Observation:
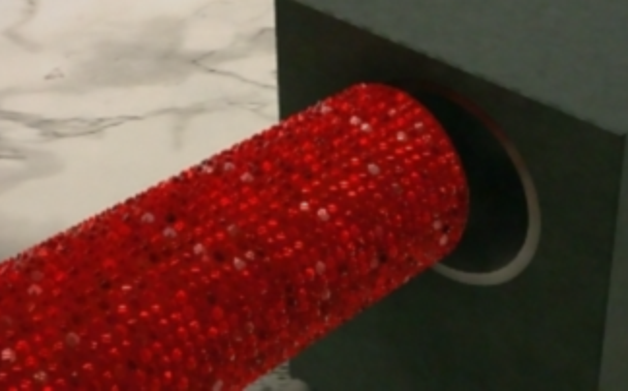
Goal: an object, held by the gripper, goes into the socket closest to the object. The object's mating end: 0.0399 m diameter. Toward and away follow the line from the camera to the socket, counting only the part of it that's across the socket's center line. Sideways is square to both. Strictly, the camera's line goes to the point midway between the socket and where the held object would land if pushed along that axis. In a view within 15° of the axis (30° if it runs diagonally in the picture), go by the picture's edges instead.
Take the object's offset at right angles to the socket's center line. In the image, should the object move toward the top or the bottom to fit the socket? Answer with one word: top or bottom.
bottom

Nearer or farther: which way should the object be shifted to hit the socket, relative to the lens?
Nearer

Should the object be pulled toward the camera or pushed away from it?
pulled

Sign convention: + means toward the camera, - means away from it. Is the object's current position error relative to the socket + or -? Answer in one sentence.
The error is -.

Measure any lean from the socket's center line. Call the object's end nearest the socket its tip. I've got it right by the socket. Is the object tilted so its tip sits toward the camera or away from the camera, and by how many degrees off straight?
Tip toward the camera, 3°

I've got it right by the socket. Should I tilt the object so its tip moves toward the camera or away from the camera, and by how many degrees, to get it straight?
Tip away from the camera, 3°

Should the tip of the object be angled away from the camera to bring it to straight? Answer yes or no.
yes

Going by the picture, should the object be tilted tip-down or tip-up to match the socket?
tip-up

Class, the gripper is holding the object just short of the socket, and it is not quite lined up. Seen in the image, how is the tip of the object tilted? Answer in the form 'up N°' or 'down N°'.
down 6°

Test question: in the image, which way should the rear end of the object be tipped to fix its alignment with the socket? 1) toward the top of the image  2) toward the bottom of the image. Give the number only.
2
